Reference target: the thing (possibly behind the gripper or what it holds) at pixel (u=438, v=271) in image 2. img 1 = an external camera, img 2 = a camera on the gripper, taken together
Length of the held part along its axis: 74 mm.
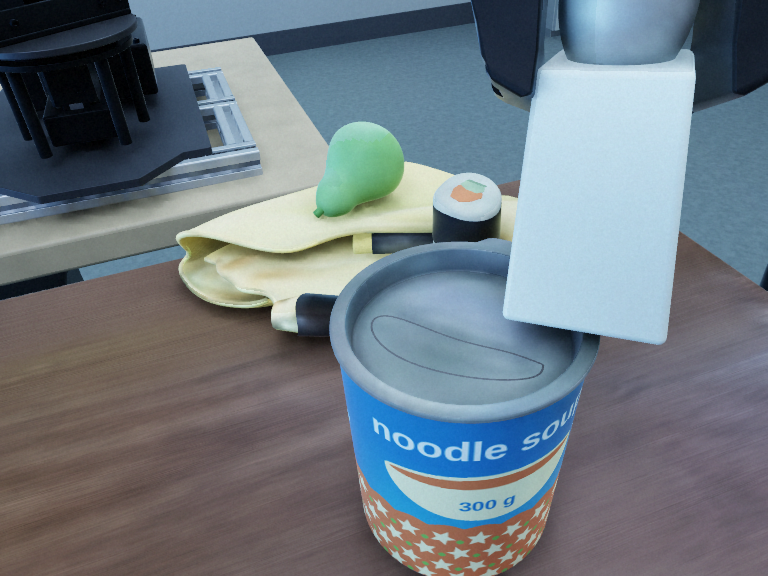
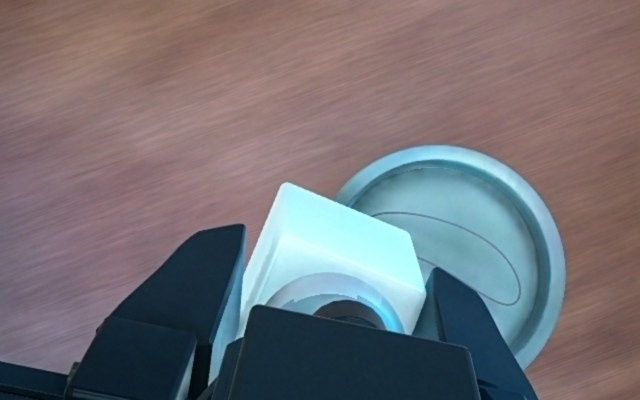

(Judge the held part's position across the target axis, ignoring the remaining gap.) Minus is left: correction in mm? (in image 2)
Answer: 31.0 mm
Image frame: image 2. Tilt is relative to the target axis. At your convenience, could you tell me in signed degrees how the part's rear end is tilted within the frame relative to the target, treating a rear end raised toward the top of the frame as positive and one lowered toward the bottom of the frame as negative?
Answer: -10°
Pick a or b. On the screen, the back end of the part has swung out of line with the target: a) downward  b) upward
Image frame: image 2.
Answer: a
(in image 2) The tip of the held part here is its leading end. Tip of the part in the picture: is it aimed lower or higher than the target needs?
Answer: higher
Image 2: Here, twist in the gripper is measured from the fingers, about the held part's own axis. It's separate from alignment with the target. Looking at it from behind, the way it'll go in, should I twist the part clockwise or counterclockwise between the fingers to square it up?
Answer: counterclockwise
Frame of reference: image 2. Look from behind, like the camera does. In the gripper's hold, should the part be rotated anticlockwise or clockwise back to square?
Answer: It should be rotated anticlockwise by 10 degrees.
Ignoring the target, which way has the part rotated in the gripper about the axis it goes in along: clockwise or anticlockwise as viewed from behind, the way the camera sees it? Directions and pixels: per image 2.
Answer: clockwise
